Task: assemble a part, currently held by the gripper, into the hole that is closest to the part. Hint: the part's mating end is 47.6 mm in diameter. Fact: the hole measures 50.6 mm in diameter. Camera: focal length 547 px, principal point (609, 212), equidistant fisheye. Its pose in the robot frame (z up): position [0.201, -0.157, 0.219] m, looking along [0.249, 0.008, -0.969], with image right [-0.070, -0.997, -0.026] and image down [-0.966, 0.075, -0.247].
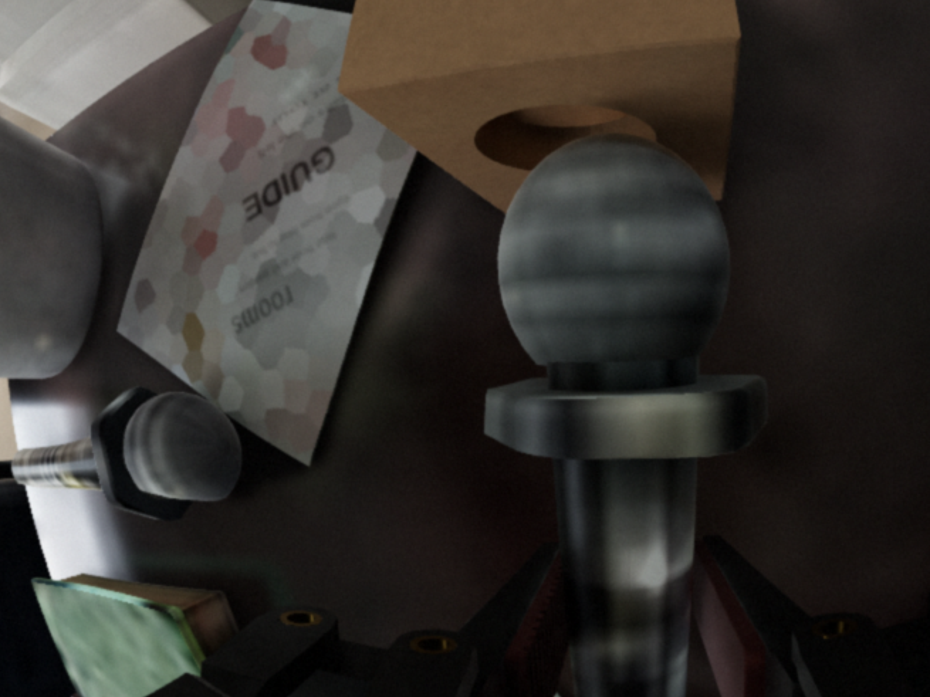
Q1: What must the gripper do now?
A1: Shift the part 11.9 mm left and 15.3 mm to the far side. Then slide it straight in.
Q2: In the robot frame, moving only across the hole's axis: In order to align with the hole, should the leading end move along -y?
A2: no
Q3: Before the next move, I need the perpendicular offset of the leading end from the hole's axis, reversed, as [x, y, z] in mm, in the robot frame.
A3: [0.5, 12.8, -14.6]
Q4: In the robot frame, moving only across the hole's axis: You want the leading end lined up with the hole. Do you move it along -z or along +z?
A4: -z
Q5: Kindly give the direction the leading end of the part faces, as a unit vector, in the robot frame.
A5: [1.00, -0.05, 0.01]
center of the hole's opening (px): (565, 144)
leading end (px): (610, 140)
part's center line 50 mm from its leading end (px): (616, 345)
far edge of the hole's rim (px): (568, 173)
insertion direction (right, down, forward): [-0.03, -0.97, 0.25]
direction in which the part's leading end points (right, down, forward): [-0.03, -0.97, 0.23]
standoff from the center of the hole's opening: 5.3 mm
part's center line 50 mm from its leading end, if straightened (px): (616, 345)
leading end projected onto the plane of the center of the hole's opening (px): (609, 121)
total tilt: 1 degree
